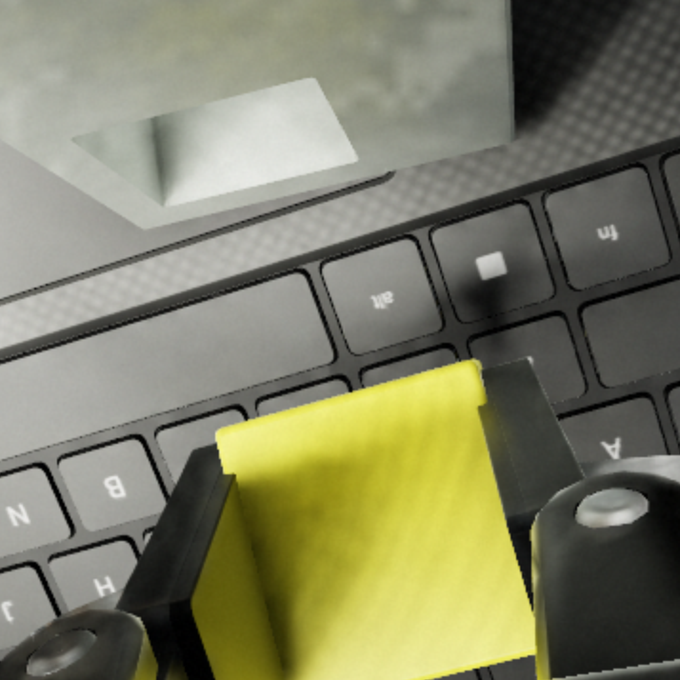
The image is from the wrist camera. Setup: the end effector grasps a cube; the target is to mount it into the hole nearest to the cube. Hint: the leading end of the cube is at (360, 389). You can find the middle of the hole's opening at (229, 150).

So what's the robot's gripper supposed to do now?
Swing the cube's tail end 5 degrees left and 6 degrees closer to the camera, pivoting on its leading end. Move the cube 11.1 mm left. Then slide it straight in.

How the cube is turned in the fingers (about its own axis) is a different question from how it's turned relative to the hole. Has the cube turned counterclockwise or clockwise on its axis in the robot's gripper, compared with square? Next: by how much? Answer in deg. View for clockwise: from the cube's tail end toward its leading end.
counterclockwise, 1 degree

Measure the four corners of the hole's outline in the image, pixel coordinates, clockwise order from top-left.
(67, 138), (314, 76), (359, 160), (163, 207)

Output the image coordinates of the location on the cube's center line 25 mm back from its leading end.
(417, 602)

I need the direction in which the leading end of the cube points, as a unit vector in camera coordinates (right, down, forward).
[-0.26, -0.94, 0.20]

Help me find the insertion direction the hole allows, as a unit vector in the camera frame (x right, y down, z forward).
[-0.18, -0.94, 0.30]

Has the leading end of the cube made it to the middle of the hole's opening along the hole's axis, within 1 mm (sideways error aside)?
no

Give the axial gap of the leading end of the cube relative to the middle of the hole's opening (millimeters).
33.5 mm

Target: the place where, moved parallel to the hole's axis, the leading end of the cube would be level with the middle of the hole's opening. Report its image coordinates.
(312, 135)

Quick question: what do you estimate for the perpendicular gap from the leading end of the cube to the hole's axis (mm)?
11.1 mm

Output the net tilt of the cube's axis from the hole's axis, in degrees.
7 degrees
